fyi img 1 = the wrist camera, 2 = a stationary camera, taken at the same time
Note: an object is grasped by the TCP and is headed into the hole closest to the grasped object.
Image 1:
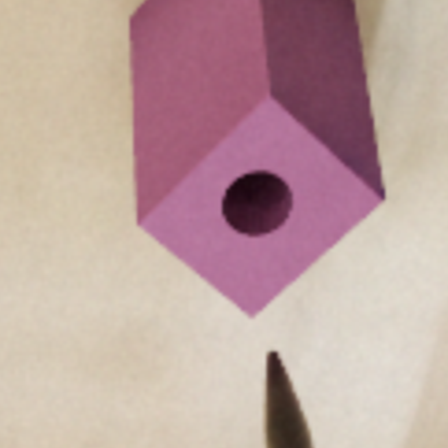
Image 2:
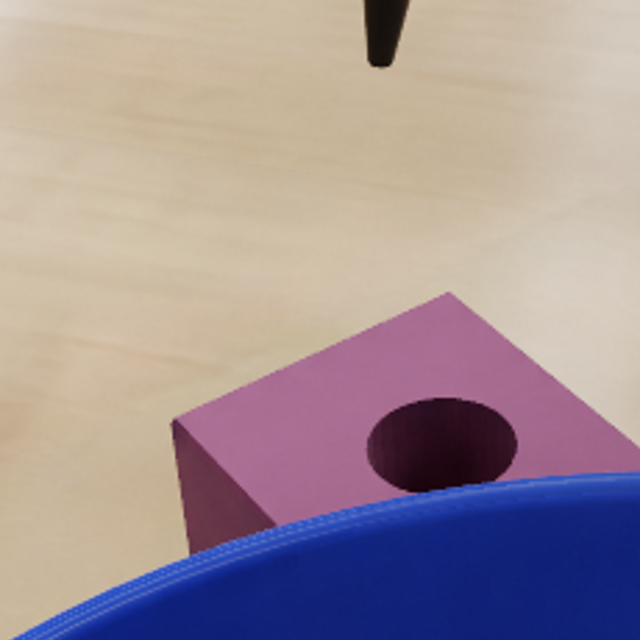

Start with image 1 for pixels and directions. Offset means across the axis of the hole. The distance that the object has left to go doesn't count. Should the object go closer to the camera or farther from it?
Closer
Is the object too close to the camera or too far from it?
Too far
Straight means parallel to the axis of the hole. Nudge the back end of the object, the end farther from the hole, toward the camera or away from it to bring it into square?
Away from it
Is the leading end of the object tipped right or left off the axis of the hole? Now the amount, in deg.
2 deg left
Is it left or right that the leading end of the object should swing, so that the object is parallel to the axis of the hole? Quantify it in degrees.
2 deg right
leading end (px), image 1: x=272, y=355
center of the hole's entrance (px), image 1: x=257, y=204
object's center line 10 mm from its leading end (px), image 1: x=279, y=393
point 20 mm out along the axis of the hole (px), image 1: x=265, y=288
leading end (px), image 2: x=380, y=60
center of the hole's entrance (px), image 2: x=441, y=445
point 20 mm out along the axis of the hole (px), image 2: x=434, y=209
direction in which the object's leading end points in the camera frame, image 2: [0.04, 0.66, 0.75]
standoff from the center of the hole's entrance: 31 mm
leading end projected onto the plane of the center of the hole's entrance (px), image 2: x=398, y=446
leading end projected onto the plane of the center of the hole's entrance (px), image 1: x=260, y=221
